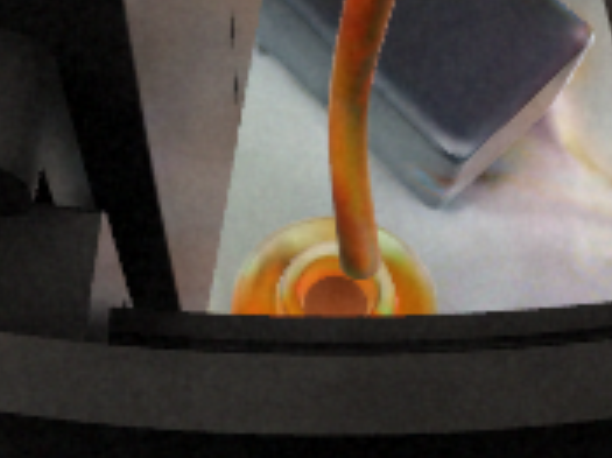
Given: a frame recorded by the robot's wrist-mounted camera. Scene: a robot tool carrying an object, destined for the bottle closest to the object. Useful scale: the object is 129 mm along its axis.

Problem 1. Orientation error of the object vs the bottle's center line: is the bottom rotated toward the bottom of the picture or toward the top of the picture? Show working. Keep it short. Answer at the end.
Bottom at (359, 265)
50 mm back along its center line: (374, 86)
If it were straight, that would be at (377, 184)
The difference has a component of 103.3 px toward the top of the picture
At about 6.96 px/mm, that's 103.3 / 6.96 = 14.8 mm
Its rear end leans asin(14.8 / 50) = 17° that way, so its bottom points toward the bottom of the picture
Answer: Down
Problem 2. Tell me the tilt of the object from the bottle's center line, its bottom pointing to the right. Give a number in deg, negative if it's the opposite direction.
0
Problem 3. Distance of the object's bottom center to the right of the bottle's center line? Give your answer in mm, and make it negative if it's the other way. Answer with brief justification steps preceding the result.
Bottom at (359, 265), bottle at (337, 290)
Gap along the axis ≈ 24.0 mm
Pushed straight in, it lands at (353, 291)
Its miss has a component of 15.9 px to the right
Scale that way ≈ 5.54 px/mm
Offset = 15.9 / 5.54 = 2.9 mm
Answer: 2.9
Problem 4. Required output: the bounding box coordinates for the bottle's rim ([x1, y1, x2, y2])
[297, 254, 378, 326]
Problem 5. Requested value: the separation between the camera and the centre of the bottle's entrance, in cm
22.1 cm
